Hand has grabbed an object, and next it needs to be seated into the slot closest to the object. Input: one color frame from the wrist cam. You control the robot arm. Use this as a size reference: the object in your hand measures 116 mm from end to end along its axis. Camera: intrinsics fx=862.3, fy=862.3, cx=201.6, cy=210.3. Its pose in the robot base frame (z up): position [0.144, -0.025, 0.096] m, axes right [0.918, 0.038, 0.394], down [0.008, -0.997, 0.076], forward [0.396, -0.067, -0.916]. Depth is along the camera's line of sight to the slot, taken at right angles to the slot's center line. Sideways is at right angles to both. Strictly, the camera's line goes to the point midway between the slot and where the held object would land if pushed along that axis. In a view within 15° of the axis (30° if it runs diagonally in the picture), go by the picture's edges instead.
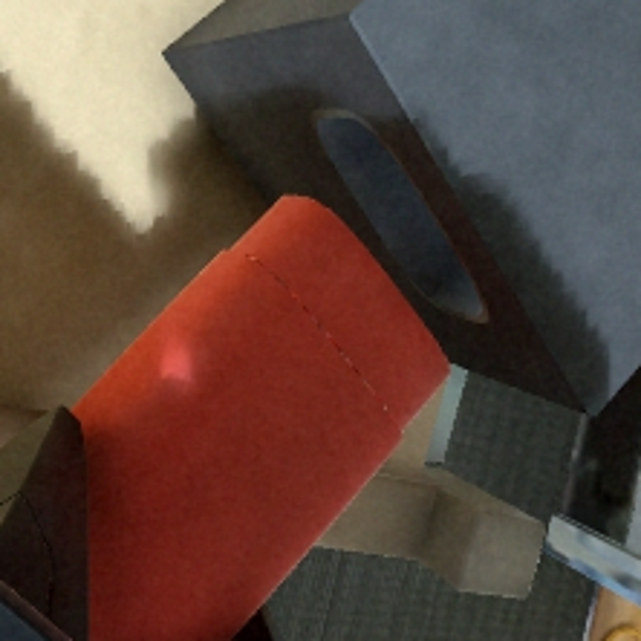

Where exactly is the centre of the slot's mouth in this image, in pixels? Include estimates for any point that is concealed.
[399, 219]
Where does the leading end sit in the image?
[368, 285]
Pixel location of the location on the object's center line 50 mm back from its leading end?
[152, 524]
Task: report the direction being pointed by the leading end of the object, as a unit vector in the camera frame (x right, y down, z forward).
[0.69, -0.68, 0.26]
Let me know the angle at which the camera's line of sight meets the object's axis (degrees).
71°
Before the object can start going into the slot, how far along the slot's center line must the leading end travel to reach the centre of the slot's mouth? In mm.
13 mm
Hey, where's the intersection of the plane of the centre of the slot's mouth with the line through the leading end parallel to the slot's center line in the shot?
[420, 234]
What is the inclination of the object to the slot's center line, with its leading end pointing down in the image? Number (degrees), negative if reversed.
-3
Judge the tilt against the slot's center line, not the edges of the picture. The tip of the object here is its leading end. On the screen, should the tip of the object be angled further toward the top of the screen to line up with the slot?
No
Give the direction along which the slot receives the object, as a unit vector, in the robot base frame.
[0.76, 0.65, 0.00]
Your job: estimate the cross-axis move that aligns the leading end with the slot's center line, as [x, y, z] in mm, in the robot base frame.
[-1.9, 2.2, -3.4]
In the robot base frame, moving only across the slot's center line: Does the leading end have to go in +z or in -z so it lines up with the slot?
-z
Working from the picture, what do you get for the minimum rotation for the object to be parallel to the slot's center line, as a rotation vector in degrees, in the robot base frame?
[1, -1, -3]
